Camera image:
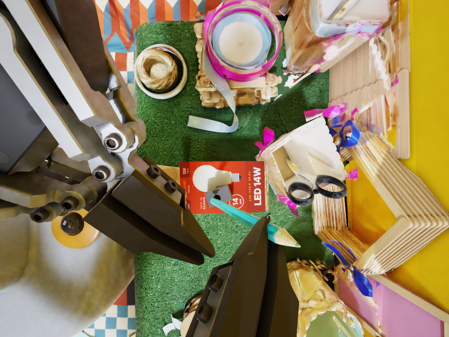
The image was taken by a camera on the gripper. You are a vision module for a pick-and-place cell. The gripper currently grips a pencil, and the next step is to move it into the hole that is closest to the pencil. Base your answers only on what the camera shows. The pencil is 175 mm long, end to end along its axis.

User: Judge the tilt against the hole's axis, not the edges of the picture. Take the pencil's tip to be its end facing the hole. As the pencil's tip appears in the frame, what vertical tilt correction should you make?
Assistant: Tip tilted up
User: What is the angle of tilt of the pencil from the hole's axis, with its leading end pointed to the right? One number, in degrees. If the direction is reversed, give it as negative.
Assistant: -16
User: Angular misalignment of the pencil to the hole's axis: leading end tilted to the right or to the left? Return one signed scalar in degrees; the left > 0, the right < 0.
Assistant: 16
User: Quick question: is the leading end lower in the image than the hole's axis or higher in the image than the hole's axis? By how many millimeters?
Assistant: Lower, 1.0 mm
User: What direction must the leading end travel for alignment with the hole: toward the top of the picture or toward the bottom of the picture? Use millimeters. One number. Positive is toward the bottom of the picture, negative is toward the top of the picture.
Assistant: -1.0
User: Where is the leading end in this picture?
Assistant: (213, 200)
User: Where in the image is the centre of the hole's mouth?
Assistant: (216, 198)
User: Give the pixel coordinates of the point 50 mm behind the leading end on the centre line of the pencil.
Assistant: (222, 205)
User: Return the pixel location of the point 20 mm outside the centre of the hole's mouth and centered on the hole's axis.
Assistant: (215, 200)
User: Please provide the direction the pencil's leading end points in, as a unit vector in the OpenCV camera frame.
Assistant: [-0.24, 0.05, 0.97]
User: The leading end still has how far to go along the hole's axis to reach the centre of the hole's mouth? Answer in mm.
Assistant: Can't tell exactly when looking along the axis: roughly 9 to 37 mm. A side view would settle it.
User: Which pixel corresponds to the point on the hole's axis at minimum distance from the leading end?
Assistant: (216, 199)
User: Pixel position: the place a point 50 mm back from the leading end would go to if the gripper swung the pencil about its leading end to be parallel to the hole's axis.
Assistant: (208, 208)
